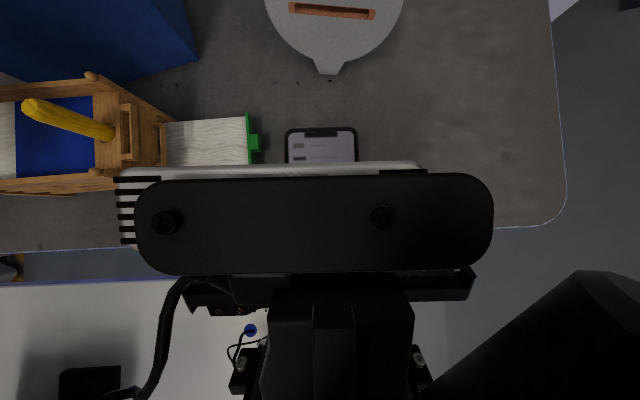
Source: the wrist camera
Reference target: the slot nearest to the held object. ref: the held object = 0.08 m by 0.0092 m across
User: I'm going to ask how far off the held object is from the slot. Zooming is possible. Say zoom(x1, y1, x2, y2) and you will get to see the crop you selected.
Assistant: zoom(210, 0, 430, 220)
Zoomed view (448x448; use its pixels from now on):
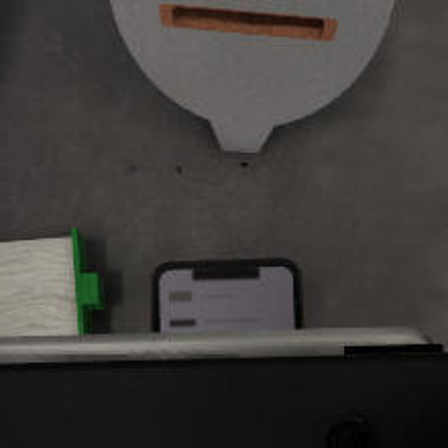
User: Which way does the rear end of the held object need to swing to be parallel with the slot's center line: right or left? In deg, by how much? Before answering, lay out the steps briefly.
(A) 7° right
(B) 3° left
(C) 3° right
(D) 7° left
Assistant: Leading end at (225, 261)
30 mm back along its center line: (226, 316)
If it were straight, that would be at (220, 316)
The difference has a component of 6.6 px right
At about 1.89 px/mm, that's 6.6 / 1.89 = 3.5 mm
Its rear end leans asin(3.5 / 30) = 7° that way, so its leading end points left
Final answer: D
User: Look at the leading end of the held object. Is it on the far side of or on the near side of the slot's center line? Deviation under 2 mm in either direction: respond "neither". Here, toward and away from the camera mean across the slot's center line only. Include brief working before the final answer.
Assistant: Leading end at (225, 261), slot at (247, 22)
Gap along the axis ≈ 127.4 mm
Pushed straight in, it lands at (246, 31)
Its miss has a component of 8.9 px to the far side
Scale that way ≈ 1.93 px/mm
Offset = 8.9 / 1.93 = 4.6 mm
Final answer: far side
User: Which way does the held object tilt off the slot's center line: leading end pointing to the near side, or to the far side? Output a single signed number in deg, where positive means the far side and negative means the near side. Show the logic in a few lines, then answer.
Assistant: If it were straight, the held object would be seen about 67° from end-on
It's seen about 66° from end-on
Its rear end leans 67 - 66 = 1° to the near side, so its leading end points to the far side
Final answer: 1
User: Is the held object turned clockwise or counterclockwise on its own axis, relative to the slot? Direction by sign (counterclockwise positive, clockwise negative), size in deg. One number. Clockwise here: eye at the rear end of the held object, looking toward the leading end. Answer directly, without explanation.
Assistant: 1
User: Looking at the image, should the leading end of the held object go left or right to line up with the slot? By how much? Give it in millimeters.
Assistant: right, 0.1 mm
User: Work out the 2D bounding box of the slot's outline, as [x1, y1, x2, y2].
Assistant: [173, 7, 324, 38]
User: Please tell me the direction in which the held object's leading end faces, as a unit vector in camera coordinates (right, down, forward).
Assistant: [-0.03, -1.00, 0.05]
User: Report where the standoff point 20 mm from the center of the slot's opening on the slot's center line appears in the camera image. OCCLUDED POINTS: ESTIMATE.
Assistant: (244, 58)
